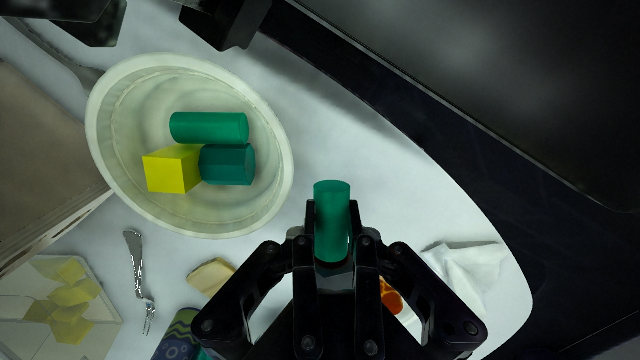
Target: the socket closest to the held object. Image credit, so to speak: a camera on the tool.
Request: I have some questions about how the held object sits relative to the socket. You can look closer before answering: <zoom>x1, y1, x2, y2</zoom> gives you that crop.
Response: <zoom>260, 140, 400, 280</zoom>
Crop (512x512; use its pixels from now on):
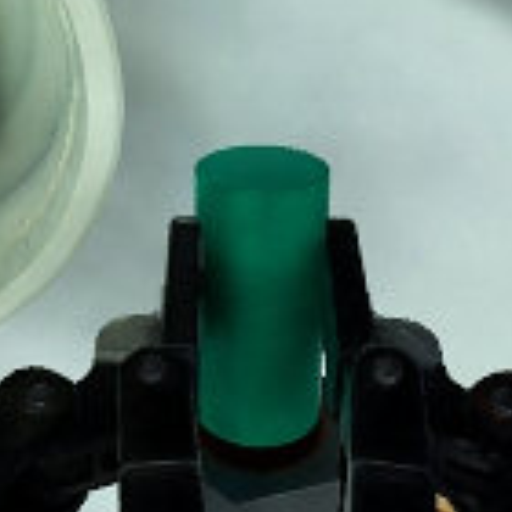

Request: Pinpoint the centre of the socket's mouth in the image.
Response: [258, 417]

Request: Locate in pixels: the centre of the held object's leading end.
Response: [257, 408]

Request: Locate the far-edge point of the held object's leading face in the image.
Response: [259, 373]

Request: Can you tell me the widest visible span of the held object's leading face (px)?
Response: 123 px

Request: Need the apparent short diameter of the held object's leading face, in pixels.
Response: 75 px

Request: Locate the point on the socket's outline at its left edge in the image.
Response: [193, 413]

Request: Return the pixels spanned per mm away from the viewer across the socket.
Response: 3.2

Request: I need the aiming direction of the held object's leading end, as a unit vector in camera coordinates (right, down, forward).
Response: [0.00, 0.94, 0.33]

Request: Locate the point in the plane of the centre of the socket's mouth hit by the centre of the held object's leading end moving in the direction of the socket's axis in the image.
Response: [257, 419]

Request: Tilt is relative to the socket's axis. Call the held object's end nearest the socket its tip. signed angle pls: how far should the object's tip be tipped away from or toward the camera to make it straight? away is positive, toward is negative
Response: +9°

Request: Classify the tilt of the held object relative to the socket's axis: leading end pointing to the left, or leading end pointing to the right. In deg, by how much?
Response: right, 1°

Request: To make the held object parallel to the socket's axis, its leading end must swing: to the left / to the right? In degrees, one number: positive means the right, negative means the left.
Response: -1

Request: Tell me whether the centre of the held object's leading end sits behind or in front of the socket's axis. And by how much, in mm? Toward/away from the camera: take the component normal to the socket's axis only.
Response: in front, 0.6 mm
